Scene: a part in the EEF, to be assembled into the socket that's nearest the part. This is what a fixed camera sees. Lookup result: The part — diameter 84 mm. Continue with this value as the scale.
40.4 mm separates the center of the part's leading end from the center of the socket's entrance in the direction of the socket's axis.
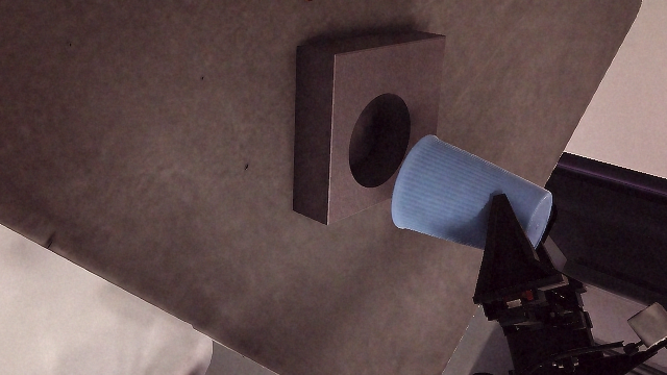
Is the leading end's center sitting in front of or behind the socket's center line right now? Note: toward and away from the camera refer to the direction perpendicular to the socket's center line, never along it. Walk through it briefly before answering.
Leading end at (416, 181), socket at (381, 141)
Gap along the axis ≈ 40.4 mm
Pushed straight in, it lands at (379, 169)
Its miss has a component of 7.4 px away from the viewer
Scale that way ≈ 0.66 px/mm
Offset = 7.4 / 0.66 = 11.2 mm
=> Behind

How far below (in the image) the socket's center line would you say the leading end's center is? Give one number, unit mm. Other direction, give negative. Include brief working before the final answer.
Leading end at (416, 181), socket at (381, 141)
Gap along the axis ≈ 40.4 mm
Pushed straight in, it lands at (379, 169)
Its miss has a component of 27.1 px toward the bottom of the picture
Scale that way ≈ 1.14 px/mm
Offset = 27.1 / 1.14 = 23.8 mm
=> 23.8

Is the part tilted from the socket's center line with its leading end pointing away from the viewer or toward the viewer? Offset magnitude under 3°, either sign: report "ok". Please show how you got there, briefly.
If it were straight, the part would be seen about 58° from end-on
It's seen about 67° from end-on
Its back end leans 67 - 58 = 9° away from the viewer, so its leading end points toward the viewer
=> Toward
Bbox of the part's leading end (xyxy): [390, 134, 440, 227]
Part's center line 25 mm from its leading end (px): (442, 191)
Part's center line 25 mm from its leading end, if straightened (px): (440, 190)
